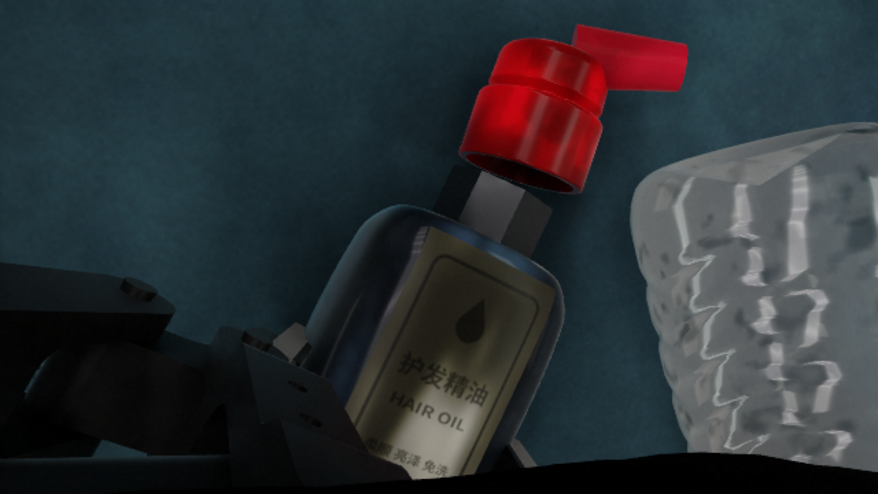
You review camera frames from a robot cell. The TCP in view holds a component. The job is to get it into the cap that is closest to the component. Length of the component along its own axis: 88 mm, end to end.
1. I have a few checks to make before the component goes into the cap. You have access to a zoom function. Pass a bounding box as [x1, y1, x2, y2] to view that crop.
[220, 14, 700, 494]
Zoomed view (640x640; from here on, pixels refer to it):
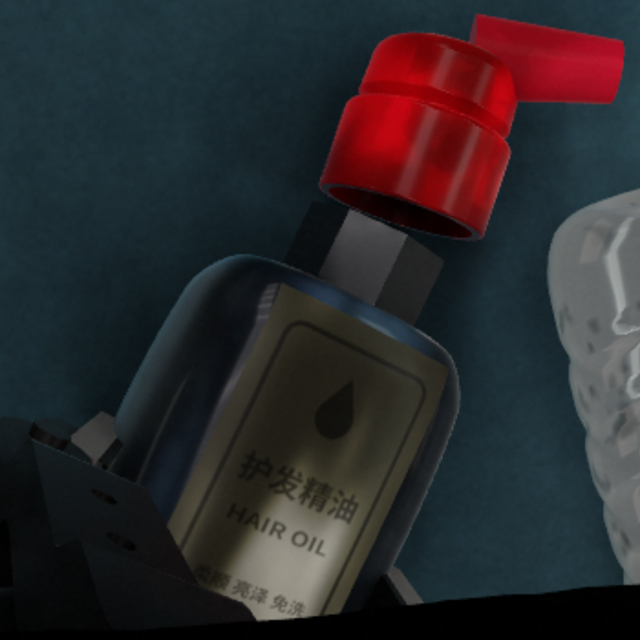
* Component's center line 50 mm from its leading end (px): (251, 499)
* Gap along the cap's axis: 6.4 mm
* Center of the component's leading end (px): (377, 236)

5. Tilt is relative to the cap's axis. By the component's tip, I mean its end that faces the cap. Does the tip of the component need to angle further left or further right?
Further left
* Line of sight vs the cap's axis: 80.9°
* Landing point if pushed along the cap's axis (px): (389, 201)

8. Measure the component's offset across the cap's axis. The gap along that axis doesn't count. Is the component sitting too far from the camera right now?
No

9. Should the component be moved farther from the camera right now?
Yes
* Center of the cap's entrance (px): (399, 213)
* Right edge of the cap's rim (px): (472, 236)

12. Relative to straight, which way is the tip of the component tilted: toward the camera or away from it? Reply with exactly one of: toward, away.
away

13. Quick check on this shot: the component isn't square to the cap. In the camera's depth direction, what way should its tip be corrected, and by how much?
Toward the camera, 3.4°
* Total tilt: 7.9°
